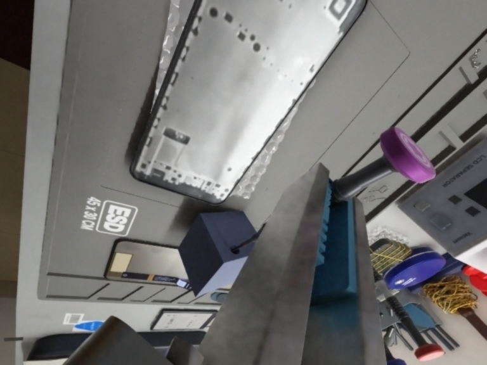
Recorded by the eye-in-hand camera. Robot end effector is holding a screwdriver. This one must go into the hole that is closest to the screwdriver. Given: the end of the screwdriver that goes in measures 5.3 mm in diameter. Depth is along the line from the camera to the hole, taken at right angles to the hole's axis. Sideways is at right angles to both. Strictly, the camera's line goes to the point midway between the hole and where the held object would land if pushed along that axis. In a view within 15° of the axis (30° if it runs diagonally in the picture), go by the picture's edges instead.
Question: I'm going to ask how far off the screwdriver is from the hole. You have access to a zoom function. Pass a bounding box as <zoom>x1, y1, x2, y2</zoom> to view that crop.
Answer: <zoom>170, 160, 270, 260</zoom>
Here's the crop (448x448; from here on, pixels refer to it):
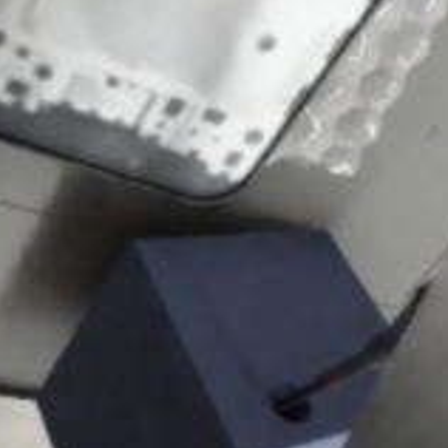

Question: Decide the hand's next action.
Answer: Swing the screwdriver's tail end 11° left and 17° away from the camera, pivoting on its leading end. Move the screwdriver 4.0 mm away from the camera. Then slide it straight in.
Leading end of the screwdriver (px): (274, 408)
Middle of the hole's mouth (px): (289, 401)
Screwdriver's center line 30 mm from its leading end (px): (373, 354)
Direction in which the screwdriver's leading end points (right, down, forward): [-0.51, 0.50, 0.70]
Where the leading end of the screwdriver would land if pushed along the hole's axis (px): (273, 409)
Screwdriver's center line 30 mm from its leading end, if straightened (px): (370, 292)
